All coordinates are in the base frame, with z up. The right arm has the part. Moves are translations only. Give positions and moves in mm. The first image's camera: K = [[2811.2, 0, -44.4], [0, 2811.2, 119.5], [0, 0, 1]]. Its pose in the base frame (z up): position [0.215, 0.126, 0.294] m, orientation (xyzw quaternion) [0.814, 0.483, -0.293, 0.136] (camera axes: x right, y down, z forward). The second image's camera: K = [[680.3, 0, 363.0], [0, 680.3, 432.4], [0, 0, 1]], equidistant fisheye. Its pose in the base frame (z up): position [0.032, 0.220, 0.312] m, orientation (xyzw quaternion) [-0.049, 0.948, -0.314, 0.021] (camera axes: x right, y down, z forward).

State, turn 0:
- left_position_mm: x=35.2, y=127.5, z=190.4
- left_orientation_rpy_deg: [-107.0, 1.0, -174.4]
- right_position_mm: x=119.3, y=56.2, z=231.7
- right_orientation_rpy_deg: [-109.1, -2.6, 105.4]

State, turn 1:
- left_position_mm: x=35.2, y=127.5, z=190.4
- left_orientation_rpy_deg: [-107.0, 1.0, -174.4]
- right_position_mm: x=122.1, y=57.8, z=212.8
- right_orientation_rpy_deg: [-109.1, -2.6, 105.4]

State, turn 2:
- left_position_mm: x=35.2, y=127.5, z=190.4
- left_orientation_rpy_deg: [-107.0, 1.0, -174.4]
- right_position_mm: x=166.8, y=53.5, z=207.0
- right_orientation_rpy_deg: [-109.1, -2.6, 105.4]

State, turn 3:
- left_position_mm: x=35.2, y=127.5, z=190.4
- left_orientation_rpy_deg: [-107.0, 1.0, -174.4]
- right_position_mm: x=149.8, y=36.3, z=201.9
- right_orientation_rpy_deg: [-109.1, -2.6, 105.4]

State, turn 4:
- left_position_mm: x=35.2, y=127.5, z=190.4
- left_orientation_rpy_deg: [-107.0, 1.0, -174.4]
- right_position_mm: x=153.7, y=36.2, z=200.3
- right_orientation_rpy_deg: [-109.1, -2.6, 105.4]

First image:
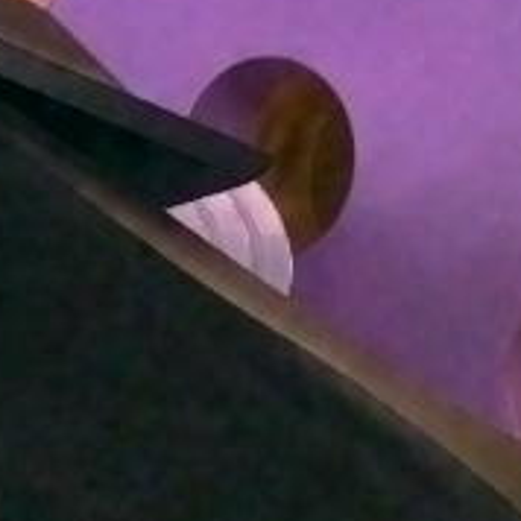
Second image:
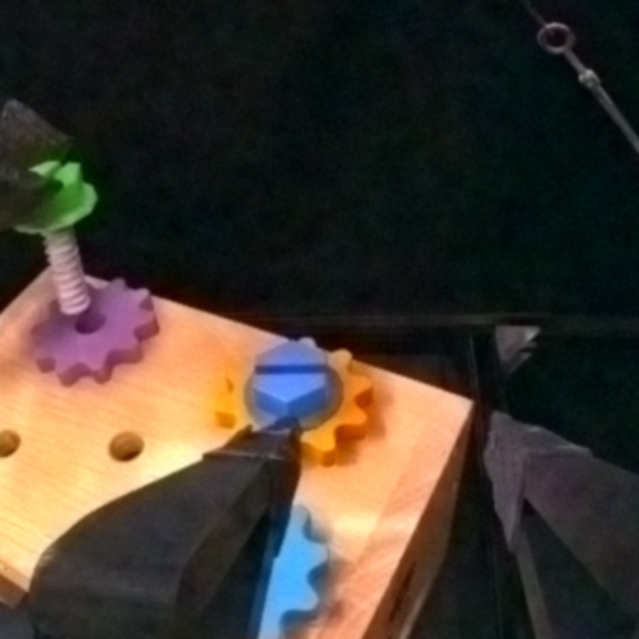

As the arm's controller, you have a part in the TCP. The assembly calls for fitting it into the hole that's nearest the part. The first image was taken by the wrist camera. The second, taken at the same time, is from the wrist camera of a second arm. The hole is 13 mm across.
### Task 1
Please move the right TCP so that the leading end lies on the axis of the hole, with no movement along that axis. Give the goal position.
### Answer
x=147.4, y=38.3, z=200.3
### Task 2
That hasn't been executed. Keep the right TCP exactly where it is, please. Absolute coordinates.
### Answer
x=153.7, y=36.2, z=200.3
